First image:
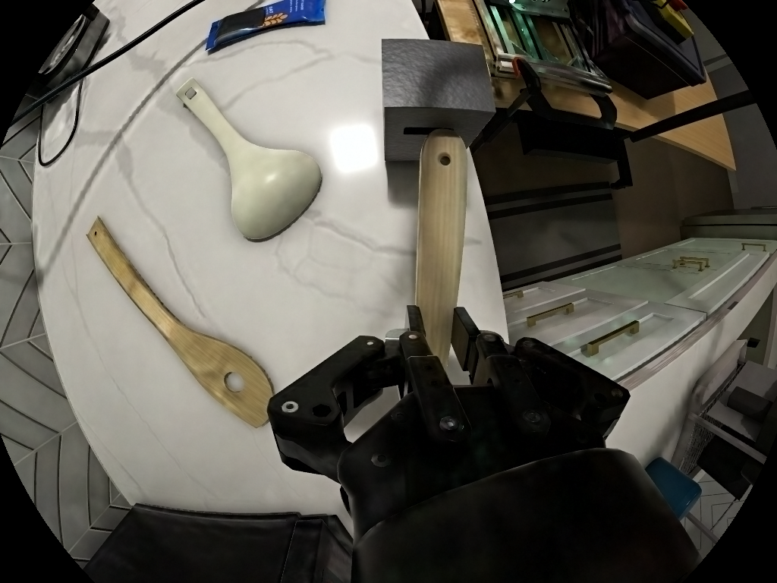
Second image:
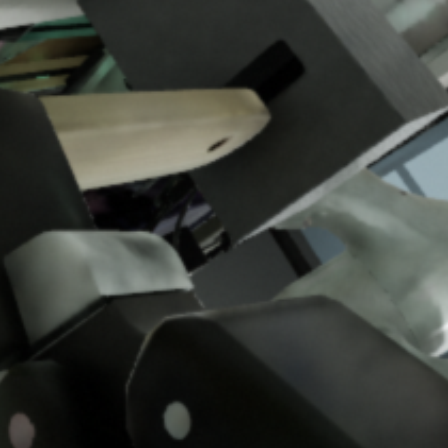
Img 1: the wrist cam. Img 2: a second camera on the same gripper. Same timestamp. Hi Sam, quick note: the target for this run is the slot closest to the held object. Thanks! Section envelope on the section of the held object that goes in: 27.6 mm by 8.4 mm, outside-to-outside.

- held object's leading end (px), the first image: (444, 130)
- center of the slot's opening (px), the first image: (428, 131)
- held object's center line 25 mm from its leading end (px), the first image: (443, 168)
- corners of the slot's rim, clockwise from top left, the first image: (404, 127), (454, 128), (450, 135), (403, 134)
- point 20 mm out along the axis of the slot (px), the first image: (430, 160)
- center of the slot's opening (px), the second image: (253, 87)
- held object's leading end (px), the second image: (242, 127)
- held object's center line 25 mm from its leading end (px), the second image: (201, 131)
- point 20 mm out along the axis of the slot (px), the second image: (217, 93)
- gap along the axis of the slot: 2.5 mm
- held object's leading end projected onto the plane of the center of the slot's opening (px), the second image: (246, 126)
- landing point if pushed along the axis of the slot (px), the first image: (444, 126)

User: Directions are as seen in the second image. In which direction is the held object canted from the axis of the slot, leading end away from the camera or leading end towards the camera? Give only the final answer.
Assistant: away

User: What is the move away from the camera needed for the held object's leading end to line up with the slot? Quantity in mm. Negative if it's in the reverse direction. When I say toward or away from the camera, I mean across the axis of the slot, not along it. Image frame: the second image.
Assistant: -5.1

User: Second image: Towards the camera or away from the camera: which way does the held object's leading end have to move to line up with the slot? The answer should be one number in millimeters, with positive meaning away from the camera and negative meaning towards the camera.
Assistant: -5.1

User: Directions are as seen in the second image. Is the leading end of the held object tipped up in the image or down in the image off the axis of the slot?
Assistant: down

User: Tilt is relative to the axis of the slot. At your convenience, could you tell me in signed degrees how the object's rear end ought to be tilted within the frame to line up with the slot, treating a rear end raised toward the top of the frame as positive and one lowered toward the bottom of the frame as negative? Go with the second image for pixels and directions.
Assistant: -4°

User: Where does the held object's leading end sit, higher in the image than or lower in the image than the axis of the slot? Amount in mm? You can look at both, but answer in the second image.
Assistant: lower, 10.0 mm

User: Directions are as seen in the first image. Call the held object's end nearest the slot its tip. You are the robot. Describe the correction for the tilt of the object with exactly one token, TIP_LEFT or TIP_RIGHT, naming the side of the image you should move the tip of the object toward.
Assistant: TIP_LEFT
